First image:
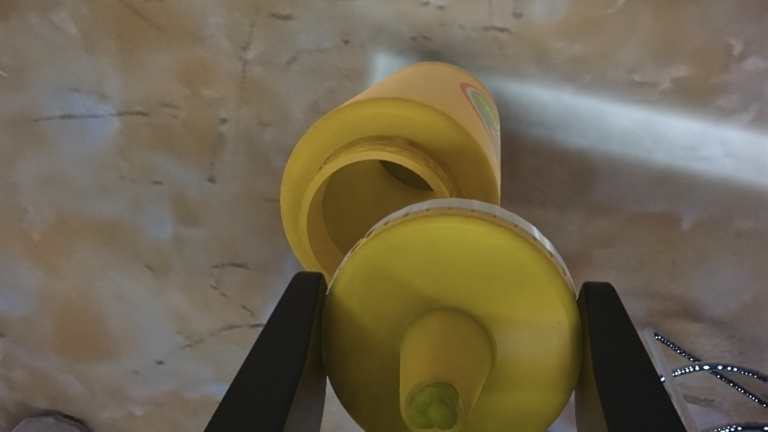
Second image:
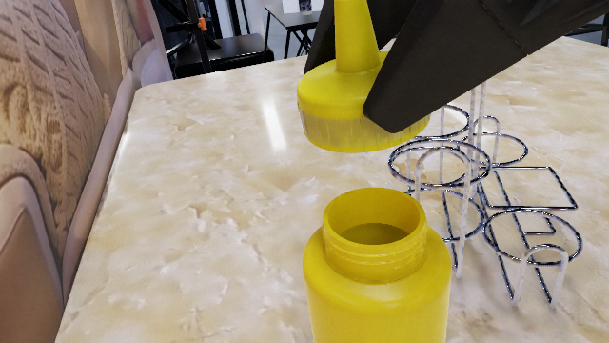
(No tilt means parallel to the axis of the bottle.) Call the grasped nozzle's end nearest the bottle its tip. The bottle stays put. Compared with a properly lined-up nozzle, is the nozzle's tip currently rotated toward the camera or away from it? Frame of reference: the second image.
The tip is rotated 3° away from the camera.
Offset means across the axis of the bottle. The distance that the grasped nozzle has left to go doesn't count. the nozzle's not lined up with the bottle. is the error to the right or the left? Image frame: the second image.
to the left
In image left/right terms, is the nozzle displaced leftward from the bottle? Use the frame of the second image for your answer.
Yes
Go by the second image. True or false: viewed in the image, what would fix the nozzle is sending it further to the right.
True
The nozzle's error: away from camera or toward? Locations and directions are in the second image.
Away from the camera.
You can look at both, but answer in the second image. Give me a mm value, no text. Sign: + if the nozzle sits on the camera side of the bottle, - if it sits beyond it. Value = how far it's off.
-18
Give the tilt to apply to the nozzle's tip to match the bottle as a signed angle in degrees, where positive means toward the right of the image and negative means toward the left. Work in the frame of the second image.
-5°
